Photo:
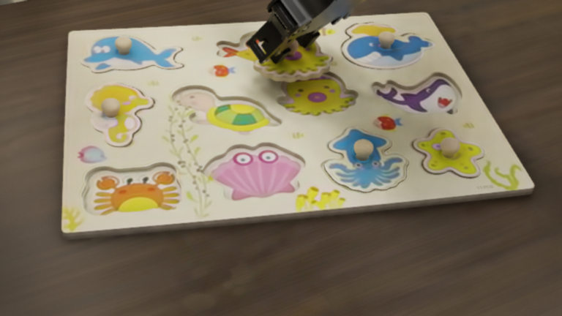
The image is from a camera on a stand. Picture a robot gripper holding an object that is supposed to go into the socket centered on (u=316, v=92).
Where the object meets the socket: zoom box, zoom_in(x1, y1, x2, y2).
zoom_in(160, 0, 400, 240)
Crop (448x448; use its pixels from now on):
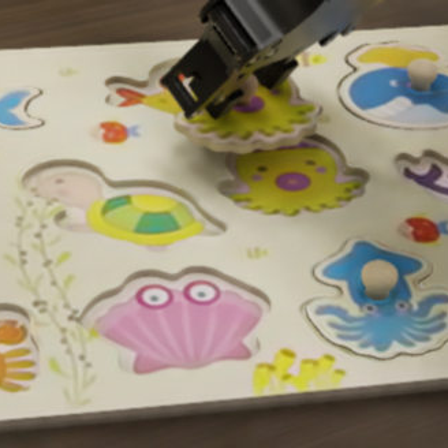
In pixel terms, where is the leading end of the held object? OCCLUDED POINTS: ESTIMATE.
(244, 111)
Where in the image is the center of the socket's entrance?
(291, 173)
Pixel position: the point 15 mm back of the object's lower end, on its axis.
(247, 80)
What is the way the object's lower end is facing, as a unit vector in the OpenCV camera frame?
[-0.07, 0.71, 0.70]
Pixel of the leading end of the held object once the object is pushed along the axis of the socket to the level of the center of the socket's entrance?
(242, 137)
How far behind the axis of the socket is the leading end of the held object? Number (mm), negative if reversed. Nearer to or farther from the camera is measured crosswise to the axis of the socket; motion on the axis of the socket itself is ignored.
21.8
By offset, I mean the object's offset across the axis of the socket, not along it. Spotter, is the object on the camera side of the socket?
No
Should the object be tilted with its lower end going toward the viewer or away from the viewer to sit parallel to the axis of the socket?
toward
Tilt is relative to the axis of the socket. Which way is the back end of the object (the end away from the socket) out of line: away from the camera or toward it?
Toward it
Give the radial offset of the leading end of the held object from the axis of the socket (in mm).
29.9 mm
